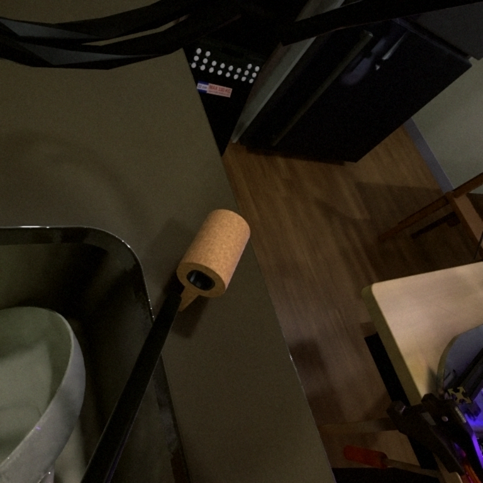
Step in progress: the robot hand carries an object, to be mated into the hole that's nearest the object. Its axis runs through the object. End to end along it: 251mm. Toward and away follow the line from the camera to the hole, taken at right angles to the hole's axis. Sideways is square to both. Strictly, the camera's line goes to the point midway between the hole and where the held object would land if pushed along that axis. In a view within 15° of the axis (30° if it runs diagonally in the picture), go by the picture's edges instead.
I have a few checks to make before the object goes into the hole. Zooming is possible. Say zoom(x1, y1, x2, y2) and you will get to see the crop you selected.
zoom(100, 220, 250, 370)
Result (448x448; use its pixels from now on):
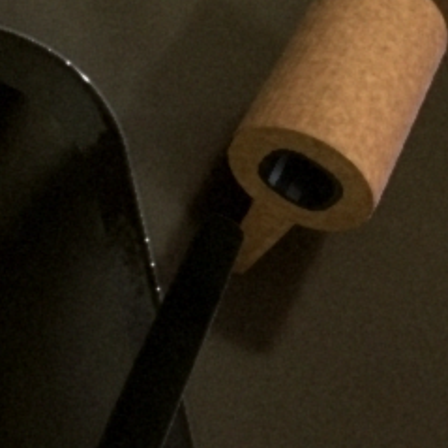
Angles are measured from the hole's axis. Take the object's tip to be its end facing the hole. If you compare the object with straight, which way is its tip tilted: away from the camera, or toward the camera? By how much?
Away from the camera, 21 degrees
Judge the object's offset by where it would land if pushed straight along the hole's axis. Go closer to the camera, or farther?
Farther.
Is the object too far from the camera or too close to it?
Too close to the camera, by 4.0 mm.
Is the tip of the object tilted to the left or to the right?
The tip is tilted to the left.
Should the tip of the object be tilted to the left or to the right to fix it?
The tip should be tilted to the right.
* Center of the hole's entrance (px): (300, 181)
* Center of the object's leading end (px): (221, 230)
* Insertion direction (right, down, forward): [0.31, -0.68, 0.66]
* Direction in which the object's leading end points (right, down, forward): [0.10, -0.48, 0.87]
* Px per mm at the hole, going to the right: 5.6
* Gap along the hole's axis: 18.2 mm
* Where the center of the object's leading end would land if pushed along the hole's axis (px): (266, 149)
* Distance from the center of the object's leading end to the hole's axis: 8.8 mm
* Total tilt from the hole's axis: 21°
